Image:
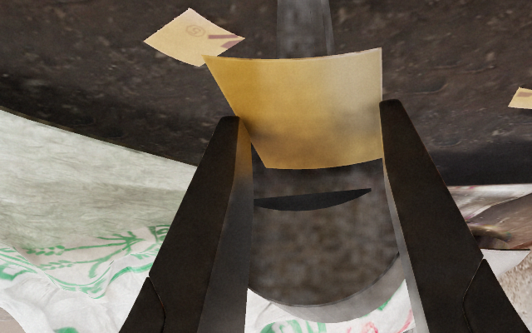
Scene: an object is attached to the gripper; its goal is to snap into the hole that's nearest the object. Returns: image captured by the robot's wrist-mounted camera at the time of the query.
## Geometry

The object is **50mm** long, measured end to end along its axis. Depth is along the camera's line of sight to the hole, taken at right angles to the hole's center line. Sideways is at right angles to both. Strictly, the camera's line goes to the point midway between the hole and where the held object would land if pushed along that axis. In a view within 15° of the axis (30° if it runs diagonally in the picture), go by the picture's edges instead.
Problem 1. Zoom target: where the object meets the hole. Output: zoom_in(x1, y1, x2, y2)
zoom_in(230, 10, 500, 280)
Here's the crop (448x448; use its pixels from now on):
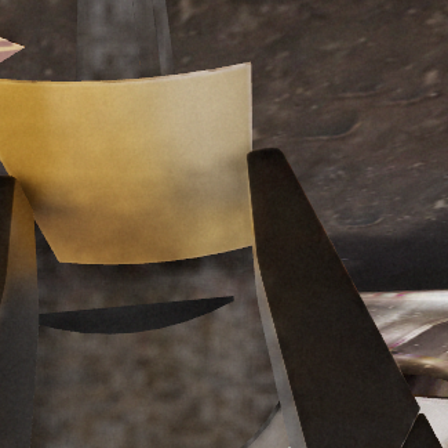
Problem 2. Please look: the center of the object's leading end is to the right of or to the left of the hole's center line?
Right
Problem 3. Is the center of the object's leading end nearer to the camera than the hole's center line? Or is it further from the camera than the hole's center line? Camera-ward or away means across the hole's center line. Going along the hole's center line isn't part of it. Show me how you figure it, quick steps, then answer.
Leading end at (156, 258), hole at (128, 319)
Gap along the axis ≈ 6.2 mm
Pushed straight in, it lands at (162, 273)
Its miss has a component of 25.6 px further from the camera
Scale that way ≈ 6.43 px/mm
Offset = 25.6 / 6.43 = 4.0 mm
Final answer: Further
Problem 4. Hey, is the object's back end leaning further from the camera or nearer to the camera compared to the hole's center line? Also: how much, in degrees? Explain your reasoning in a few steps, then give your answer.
If it were straight, the object would be seen about 22° from end-on
It's seen about 24° from end-on
Its back end leans 24 - 22 = 2° further from the camera, so its leading end points nearer to the camera
Final answer: Further, 2°
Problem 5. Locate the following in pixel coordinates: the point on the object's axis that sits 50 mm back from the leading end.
(74, 65)
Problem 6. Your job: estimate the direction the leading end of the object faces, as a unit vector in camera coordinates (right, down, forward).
[0.24, 0.37, 0.90]
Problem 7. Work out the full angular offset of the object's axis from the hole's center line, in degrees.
1°
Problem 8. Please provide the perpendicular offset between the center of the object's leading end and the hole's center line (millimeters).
8.5 mm
